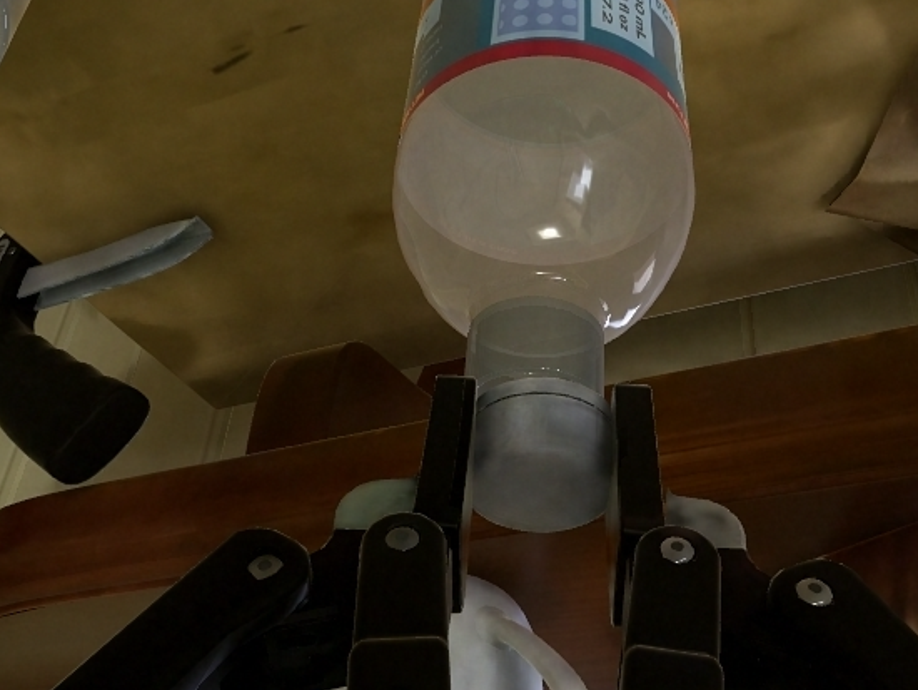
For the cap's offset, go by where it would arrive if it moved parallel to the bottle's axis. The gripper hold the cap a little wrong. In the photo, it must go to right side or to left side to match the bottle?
Left side

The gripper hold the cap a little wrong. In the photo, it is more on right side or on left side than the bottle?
Right side

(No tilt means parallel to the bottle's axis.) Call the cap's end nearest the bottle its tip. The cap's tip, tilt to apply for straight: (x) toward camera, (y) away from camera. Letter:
x

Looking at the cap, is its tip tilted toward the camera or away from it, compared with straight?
away

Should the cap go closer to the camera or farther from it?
Farther

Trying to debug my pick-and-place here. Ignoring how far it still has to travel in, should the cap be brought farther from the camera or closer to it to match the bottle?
Farther
